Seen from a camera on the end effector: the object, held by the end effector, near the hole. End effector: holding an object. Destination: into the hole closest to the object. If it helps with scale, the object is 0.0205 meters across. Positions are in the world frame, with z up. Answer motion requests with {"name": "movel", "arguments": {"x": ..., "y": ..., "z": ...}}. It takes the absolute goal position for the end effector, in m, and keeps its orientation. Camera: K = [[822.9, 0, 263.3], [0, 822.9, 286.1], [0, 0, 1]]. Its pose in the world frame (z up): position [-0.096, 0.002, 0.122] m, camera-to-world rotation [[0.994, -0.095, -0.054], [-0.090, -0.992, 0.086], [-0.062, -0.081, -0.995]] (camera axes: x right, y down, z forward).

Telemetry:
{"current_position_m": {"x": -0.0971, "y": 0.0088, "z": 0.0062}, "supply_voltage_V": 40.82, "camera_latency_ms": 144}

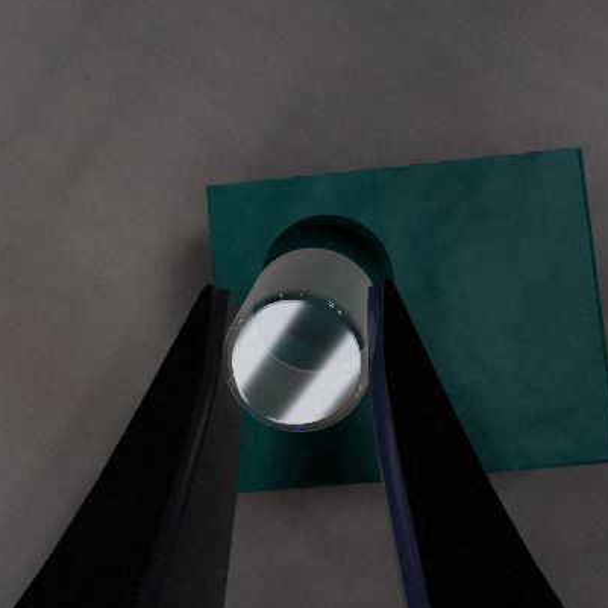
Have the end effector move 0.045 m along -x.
{"name": "movel", "arguments": {"x": -0.1421, "y": 0.0088, "z": 0.0062}}
